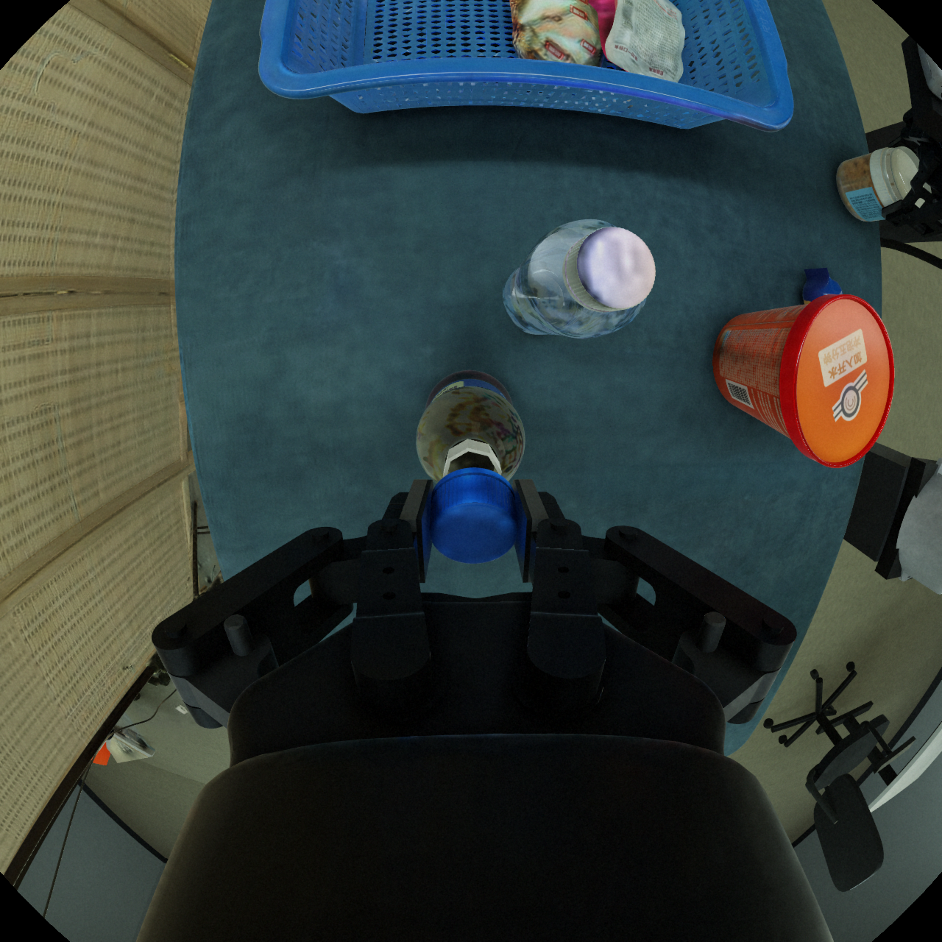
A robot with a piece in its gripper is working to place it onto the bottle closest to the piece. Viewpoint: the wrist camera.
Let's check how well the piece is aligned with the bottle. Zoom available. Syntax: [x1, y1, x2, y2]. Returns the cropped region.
[390, 390, 560, 560]
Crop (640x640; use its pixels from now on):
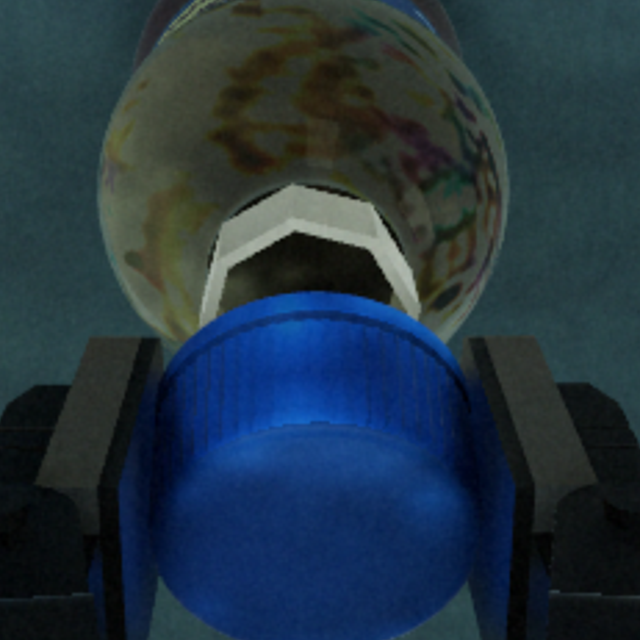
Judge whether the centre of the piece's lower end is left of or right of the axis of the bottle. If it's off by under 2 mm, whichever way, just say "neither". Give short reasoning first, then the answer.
Leading end at [312, 419], bottle at [307, 325]
Gap along the axis ≈ 27.3 mm
Pushed straight on, it lands at [308, 324]
Its miss has a component of 0.7 px right
Scale that way ≈ 8.91 px/mm
Offset = 0.7 / 8.91 = 0.1 mm
So: neither
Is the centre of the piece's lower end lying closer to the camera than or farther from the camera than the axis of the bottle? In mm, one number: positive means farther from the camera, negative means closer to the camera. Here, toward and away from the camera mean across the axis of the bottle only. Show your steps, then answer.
Leading end at [312, 419], bottle at [307, 325]
Gap along the axis ≈ 27.3 mm
Pushed straight on, it lands at [308, 324]
Its miss has a component of 1.1 px closer to the camera
Scale that way ≈ 8.4 px/mm
Offset = 1.1 / 8.4 = 0.1 mm
So: -0.1
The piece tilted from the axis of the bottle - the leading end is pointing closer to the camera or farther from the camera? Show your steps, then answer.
If it were straight, the piece would be seen about 23° from end-on
It's seen about 40° from end-on
Its back end leans 40 - 23 = 17° farther from the camera, so its leading end points closer to the camera
So: Closer
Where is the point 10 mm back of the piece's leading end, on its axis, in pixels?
[314, 489]
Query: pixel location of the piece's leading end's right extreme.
[471, 412]
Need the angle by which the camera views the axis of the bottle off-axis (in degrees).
20
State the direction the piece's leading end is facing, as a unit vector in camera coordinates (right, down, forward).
[-0.02, -0.59, 0.81]
